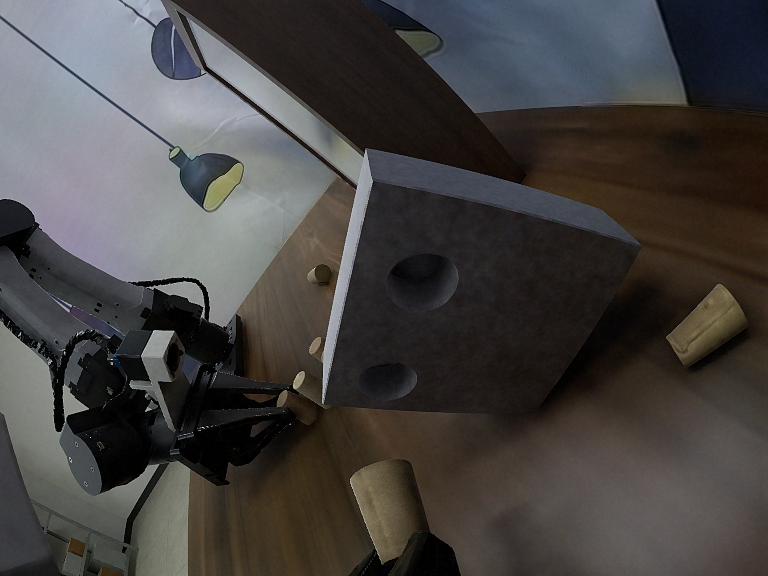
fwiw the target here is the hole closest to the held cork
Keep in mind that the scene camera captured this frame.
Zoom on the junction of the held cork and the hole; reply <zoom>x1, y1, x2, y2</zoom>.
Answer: <zoom>240, 310, 490, 560</zoom>
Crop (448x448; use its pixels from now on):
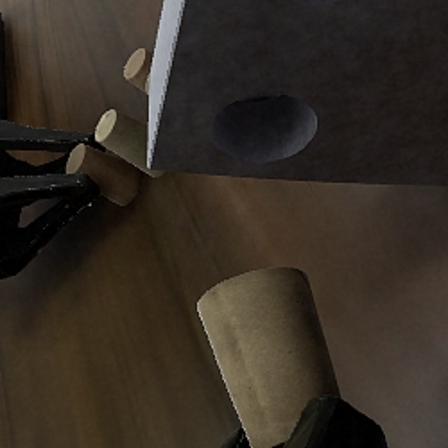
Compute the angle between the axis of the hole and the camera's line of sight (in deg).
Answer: 50 degrees
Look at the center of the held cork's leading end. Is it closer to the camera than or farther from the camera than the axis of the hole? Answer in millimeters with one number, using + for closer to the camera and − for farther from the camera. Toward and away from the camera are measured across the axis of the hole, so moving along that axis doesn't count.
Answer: -7
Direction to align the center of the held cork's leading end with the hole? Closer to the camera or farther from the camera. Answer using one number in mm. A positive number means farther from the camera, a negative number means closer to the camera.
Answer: -7
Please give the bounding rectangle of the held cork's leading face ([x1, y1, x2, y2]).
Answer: [196, 265, 307, 317]
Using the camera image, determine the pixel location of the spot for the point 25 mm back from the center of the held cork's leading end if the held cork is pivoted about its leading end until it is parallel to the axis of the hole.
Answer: (265, 418)
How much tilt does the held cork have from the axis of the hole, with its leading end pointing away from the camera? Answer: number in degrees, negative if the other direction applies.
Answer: -5
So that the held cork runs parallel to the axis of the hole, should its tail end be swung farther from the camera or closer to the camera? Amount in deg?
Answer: closer, 5 degrees
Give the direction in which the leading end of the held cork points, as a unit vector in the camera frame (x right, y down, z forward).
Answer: [-0.28, -0.62, 0.73]
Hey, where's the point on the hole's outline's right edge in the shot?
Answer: (317, 123)
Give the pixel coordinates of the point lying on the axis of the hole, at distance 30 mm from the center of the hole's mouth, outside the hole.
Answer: (280, 254)
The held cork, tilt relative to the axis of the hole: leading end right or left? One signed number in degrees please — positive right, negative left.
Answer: -11
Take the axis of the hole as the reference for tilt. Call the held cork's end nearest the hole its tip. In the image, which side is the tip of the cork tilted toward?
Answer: Left
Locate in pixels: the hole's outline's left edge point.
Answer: (210, 135)
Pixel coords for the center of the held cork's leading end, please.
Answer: (252, 293)
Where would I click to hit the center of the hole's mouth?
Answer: (264, 129)
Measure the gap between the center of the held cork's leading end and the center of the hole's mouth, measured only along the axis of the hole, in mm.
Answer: 34 mm
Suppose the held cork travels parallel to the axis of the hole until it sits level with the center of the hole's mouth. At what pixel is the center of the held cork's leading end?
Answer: (239, 154)
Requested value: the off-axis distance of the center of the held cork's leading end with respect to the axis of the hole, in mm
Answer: 9 mm
